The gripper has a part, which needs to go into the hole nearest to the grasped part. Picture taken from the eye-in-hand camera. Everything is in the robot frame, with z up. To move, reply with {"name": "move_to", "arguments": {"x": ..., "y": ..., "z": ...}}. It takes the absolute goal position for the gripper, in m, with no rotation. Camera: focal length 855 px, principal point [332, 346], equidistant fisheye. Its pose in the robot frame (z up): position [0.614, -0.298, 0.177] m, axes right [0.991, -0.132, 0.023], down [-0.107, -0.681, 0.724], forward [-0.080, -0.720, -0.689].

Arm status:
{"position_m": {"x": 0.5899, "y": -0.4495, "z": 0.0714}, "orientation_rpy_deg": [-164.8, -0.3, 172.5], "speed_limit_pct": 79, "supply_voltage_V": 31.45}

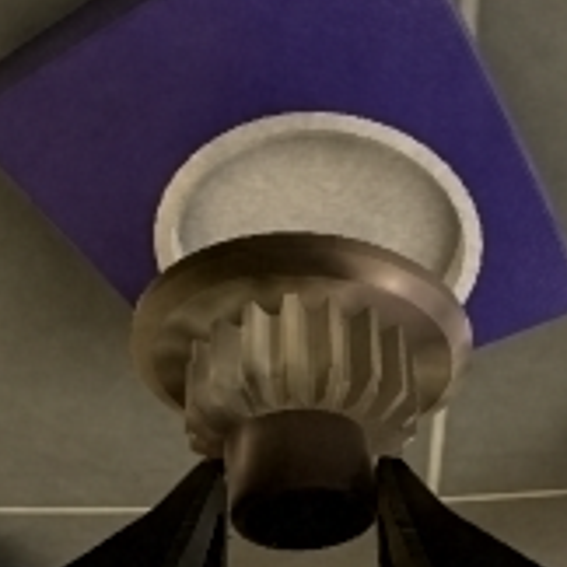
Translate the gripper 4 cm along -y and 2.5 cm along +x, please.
{"name": "move_to", "arguments": {"x": 0.6149, "y": -0.4895, "z": 0.0714}}
